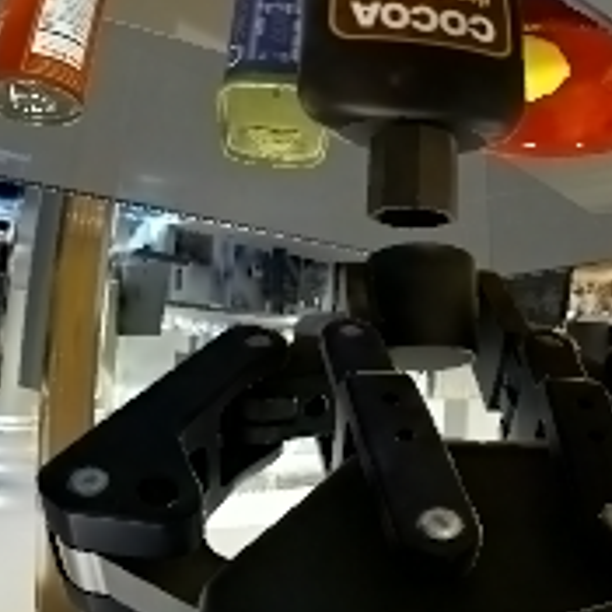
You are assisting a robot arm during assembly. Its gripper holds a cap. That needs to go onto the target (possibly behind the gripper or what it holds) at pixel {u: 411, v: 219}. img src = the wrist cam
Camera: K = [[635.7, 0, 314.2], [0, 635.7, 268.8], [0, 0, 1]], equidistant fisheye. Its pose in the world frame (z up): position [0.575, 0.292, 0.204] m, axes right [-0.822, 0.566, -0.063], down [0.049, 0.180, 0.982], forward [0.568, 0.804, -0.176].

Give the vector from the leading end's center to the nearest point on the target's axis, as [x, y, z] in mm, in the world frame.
[3.4, 1.0, 0.0]

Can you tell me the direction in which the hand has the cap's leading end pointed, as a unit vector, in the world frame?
[0.12, 0.16, -0.98]

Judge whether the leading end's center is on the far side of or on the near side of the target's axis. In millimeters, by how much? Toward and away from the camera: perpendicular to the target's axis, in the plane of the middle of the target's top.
Can't tell exactly from this view: probably between 8 mm to the near side and 8 mm to the far side. A closer look or another angle would help.
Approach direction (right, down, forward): [0.06, -0.98, 0.18]

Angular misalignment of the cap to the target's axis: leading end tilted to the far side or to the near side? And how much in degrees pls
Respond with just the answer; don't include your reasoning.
11° to the far side
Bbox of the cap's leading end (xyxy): [364, 241, 475, 283]
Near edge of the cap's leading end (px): [420, 241]
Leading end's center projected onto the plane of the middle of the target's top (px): [421, 217]

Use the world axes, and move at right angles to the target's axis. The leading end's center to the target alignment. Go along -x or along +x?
+x

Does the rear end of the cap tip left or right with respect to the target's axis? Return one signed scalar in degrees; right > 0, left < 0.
2
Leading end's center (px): [420, 264]
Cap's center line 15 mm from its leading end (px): [420, 317]
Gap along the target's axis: 13 mm
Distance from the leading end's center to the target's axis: 4 mm
